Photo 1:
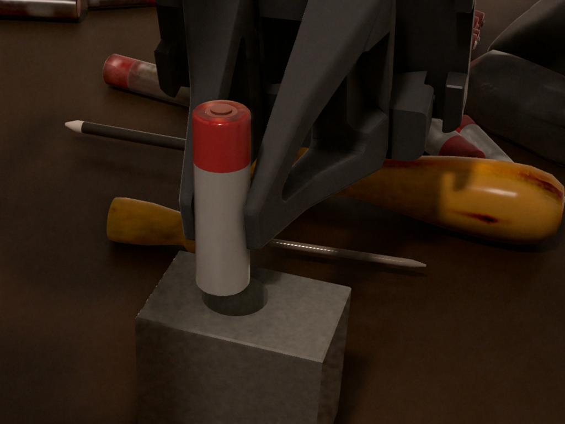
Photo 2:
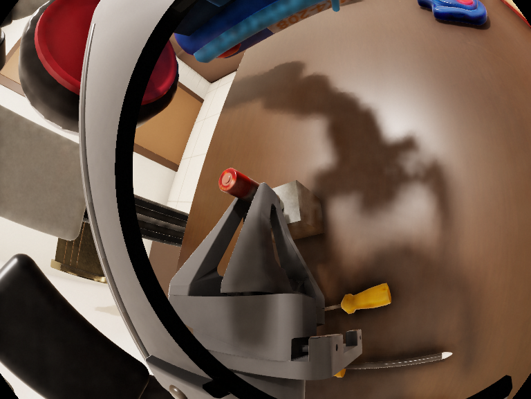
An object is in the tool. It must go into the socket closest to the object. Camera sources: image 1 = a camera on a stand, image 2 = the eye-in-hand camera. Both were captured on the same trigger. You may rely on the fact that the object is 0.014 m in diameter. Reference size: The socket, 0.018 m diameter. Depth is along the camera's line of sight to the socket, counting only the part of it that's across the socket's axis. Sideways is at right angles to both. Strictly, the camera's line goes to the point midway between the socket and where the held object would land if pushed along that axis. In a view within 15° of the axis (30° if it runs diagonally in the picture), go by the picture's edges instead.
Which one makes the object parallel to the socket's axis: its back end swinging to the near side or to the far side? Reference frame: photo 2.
Far side
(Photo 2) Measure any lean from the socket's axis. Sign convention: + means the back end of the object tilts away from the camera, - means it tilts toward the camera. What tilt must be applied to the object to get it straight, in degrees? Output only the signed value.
+4
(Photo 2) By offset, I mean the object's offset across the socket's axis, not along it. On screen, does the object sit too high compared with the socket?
Yes
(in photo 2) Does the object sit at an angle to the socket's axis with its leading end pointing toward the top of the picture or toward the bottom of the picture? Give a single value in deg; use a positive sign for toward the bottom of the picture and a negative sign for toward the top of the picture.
-1
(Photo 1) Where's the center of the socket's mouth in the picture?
[235, 294]
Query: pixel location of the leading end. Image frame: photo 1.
[222, 282]
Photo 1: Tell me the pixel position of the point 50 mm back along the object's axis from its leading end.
[221, 107]
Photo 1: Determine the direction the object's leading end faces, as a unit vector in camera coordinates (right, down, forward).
[-0.02, 0.87, 0.50]
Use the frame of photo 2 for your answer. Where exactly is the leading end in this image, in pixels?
[272, 202]
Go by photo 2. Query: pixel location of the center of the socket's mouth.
[273, 209]
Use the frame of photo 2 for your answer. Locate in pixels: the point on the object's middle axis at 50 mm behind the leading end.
[225, 178]
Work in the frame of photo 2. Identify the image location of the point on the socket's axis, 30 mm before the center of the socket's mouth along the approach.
[248, 196]
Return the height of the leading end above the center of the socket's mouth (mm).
5.7 mm
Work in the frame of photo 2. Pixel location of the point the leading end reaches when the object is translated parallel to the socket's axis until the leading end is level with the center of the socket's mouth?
[276, 204]
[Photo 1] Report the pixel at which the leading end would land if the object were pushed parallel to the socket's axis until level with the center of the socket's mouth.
[222, 299]
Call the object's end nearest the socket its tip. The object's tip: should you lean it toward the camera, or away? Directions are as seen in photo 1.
away
